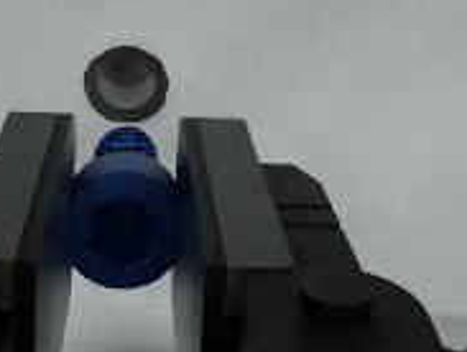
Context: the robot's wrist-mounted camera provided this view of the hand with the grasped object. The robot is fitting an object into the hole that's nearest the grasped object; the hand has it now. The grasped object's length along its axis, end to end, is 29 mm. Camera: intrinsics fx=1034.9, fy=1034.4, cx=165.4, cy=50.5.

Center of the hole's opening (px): [126, 85]
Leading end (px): [126, 156]
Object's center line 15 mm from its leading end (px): [124, 191]
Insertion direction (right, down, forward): [-0.03, -0.33, 0.94]
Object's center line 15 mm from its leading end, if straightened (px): [124, 212]
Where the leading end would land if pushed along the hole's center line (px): [128, 83]
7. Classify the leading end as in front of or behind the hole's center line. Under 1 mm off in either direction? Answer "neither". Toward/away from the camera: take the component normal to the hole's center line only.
neither
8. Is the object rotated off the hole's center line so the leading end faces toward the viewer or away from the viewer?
Away
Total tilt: 10°
